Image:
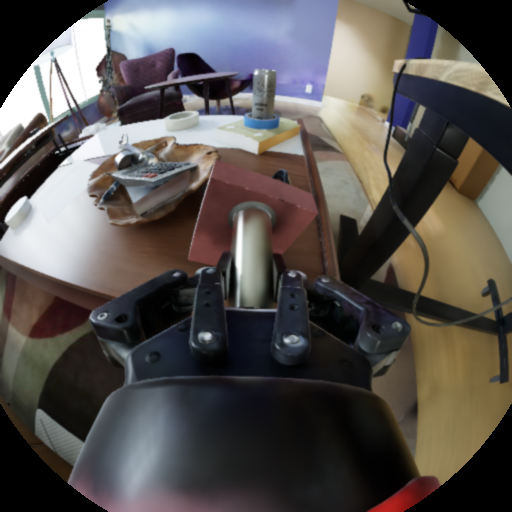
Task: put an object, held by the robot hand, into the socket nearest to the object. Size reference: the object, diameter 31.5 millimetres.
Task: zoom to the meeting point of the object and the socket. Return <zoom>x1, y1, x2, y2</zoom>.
<zoom>180, 160, 350, 330</zoom>
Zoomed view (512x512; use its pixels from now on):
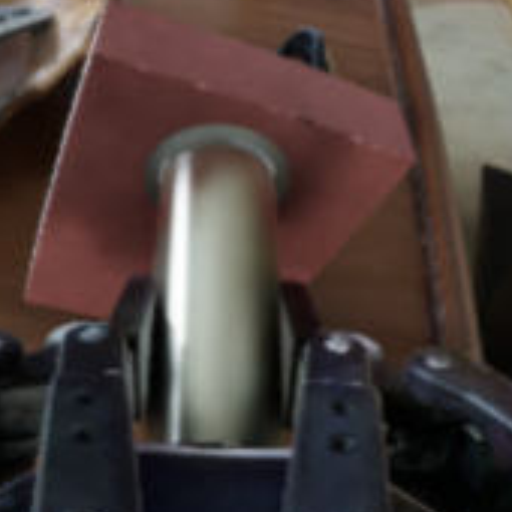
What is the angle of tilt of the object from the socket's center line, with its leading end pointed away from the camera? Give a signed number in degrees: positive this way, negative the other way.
-4
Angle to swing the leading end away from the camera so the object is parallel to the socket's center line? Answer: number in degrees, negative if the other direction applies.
4
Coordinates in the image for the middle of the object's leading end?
x=217, y=184
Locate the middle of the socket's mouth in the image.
x=216, y=180
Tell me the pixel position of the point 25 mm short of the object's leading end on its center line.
x=216, y=259
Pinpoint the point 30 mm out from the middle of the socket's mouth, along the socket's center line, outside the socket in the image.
x=217, y=265
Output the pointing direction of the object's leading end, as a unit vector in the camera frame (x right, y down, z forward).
[0.00, -0.86, 0.51]
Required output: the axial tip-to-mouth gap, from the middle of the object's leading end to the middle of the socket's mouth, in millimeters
1.8
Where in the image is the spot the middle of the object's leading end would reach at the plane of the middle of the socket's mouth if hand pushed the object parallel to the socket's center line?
x=217, y=179
